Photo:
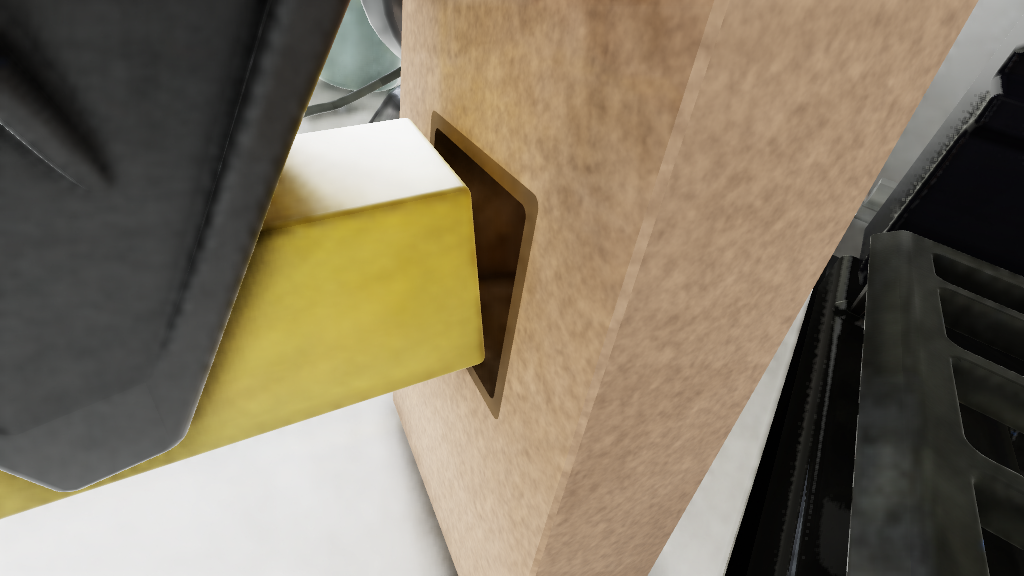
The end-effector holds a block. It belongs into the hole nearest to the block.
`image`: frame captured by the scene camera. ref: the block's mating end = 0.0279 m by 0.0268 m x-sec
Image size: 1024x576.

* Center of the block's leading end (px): (448, 235)
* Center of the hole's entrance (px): (462, 257)
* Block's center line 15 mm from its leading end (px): (341, 260)
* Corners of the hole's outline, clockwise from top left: (435, 125), (527, 209), (492, 402), (425, 286)
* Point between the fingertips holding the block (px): (153, 361)
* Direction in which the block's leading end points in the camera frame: [0.92, -0.26, 0.30]
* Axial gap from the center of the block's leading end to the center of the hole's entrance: 3.0 mm
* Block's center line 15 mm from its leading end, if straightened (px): (339, 244)
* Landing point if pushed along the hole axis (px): (467, 234)
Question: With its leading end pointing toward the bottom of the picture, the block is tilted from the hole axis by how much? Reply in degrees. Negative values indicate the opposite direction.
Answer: -8.0
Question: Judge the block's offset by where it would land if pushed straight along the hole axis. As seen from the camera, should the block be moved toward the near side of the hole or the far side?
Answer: far
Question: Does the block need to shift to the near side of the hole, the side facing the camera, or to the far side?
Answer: far
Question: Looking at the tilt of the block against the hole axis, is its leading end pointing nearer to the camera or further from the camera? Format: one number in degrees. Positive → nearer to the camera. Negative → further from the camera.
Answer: 8.2
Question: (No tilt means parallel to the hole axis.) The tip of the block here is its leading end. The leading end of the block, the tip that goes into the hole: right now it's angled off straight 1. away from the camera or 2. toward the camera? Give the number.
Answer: 2
